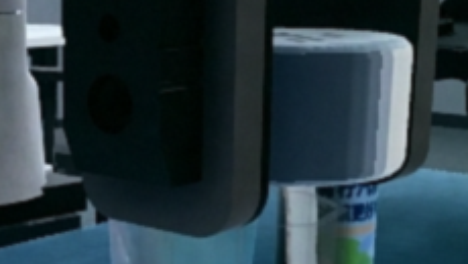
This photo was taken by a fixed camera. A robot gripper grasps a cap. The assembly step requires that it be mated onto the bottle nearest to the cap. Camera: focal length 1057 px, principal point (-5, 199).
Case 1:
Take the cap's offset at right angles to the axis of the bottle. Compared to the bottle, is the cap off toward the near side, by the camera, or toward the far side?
Toward the far side, 3 mm.
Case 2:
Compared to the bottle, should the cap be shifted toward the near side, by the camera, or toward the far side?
Toward the near side, 3 mm.
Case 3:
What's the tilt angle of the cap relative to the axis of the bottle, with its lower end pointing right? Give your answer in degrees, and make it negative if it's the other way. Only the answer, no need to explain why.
+0.1
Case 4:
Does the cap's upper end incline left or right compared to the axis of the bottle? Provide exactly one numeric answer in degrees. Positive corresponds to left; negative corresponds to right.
+0.1
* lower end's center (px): (273, 164)
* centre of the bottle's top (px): (241, 204)
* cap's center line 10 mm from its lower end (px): (276, 84)
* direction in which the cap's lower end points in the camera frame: [0.01, 0.98, 0.22]
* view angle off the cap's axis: 79.2°
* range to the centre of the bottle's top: 13.4 cm
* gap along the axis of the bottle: 5 mm
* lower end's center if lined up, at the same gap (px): (242, 168)
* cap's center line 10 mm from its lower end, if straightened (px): (277, 84)
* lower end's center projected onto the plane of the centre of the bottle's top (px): (271, 199)
